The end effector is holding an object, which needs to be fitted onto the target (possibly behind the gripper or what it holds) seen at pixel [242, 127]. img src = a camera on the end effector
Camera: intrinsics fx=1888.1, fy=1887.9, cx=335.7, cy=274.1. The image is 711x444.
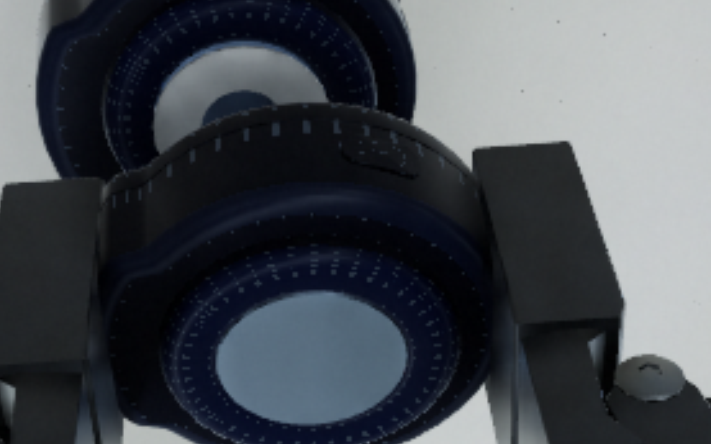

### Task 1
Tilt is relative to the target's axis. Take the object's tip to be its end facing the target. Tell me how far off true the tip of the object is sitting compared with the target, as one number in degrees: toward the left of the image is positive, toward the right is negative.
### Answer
-3.6°
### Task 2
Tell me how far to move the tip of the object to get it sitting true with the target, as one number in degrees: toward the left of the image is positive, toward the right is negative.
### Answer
3.6°
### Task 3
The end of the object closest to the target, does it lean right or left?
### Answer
It leans right.
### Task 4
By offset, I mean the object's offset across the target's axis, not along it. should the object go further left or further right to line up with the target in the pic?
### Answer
further left
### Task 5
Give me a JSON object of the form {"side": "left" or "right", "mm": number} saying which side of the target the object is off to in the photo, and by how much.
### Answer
{"side": "right", "mm": 2.3}
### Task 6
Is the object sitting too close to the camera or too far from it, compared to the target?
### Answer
Too far
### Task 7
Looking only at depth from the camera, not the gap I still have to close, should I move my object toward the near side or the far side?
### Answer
Toward the near side.
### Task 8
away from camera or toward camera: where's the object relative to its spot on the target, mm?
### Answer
away from camera, 5.2 mm
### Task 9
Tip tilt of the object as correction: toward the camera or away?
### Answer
As correction, the tip should be tilted 8.7° away from the camera.
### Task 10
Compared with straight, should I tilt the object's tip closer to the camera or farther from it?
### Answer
Farther from the camera.
